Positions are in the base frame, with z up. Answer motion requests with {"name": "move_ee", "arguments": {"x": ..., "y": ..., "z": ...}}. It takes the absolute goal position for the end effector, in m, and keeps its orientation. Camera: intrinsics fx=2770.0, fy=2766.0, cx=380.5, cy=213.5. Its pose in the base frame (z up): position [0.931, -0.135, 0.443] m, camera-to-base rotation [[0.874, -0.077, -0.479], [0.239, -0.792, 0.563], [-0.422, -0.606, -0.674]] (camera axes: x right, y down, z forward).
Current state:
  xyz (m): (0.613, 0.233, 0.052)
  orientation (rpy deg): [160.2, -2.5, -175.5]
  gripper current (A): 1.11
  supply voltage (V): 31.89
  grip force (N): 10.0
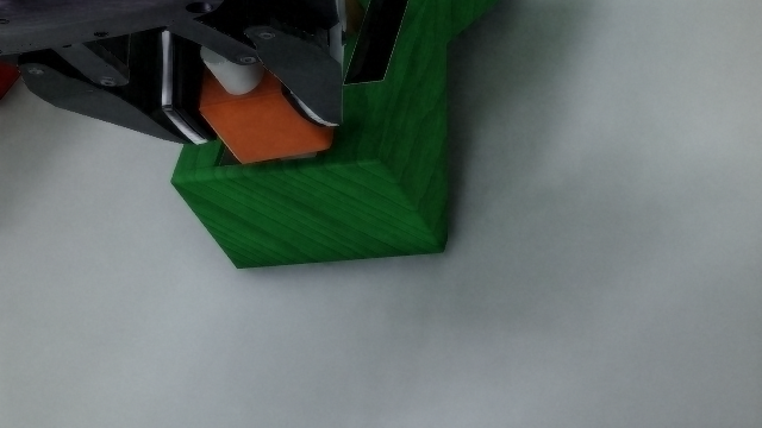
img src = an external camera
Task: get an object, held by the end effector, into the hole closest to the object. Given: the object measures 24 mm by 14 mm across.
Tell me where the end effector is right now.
(0.613, 0.233, 0.052)
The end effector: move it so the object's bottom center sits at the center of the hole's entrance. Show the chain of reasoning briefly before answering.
Now at (0.613, 0.233, 0.052)
Move by (-0.007, 0.005, -0.003)
x: 0.613 - 0.007 = 0.606
y: 0.233 + 0.005 = 0.238
z: 0.052 - 0.003 = 0.049
So: {"name": "move_ee", "arguments": {"x": 0.606, "y": 0.238, "z": 0.049}}
